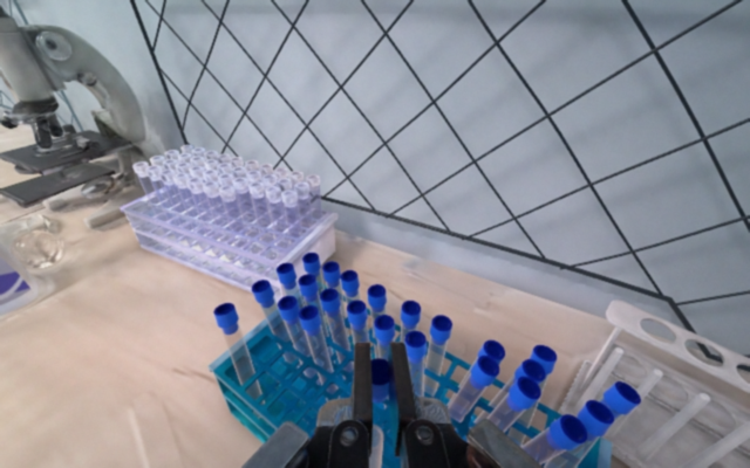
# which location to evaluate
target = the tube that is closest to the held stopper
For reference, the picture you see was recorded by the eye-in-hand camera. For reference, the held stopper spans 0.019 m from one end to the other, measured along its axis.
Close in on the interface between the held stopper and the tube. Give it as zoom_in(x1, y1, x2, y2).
zoom_in(300, 348, 420, 468)
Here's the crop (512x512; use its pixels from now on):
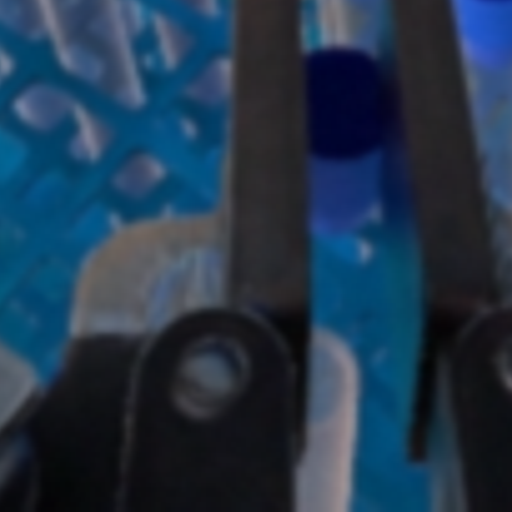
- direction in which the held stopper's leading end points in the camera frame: [-0.03, 0.81, 0.58]
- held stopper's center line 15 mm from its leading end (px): (337, 121)
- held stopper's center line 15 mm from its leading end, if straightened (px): (336, 122)
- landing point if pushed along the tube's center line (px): (326, 310)
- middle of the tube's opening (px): (308, 377)
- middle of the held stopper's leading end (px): (332, 196)
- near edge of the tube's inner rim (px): (306, 424)
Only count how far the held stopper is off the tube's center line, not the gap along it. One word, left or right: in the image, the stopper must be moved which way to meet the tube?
left
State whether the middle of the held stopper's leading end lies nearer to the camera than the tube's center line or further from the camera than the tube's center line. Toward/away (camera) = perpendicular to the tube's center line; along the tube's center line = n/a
further
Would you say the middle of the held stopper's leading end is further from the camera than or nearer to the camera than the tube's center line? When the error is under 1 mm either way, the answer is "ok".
further
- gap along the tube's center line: 26.8 mm
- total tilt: 1 degree
